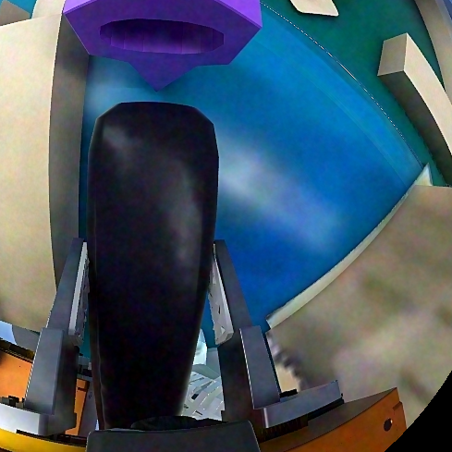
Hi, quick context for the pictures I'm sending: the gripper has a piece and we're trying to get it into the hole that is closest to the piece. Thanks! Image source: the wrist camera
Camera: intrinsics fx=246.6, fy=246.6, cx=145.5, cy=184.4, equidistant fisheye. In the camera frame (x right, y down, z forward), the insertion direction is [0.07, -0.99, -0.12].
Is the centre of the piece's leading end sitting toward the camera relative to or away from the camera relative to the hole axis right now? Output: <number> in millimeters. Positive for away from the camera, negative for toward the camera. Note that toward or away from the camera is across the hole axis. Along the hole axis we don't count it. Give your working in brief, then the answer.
Leading end at [156, 105], hole at [161, 38]
Gap along the axis ≈ 31.3 mm
Pushed straight in, it lands at [160, 38]
Its miss has a component of 0.0 px away from the camera
Scale that way ≈ 0.99 px/mm
Offset = 0.0 / 0.99 = 0.0 mm
So: 0.0
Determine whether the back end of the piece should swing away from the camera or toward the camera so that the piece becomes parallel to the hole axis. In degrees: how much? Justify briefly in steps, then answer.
If it were straight, the piece would be seen about 78° from end-on
It's seen about 72° from end-on
Its back end leans 78 - 72 = 6° toward the camera, so its leading end points away from the camera
So: away, 6 degrees
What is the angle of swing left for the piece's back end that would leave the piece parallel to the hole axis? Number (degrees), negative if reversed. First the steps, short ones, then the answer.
Leading end at [156, 105]
50 mm back along its center line: [149, 227]
If it were straight, that would be at [147, 224]
The difference has a component of 1.7 px right
At about 2.41 px/mm, that's 1.7 / 2.41 = 0.7 mm
Its back end leans asin(0.7 / 50) = 1° that way, so its leading end points left
So: 1
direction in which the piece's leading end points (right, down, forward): [0.06, -1.00, -0.01]
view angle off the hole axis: 63 degrees
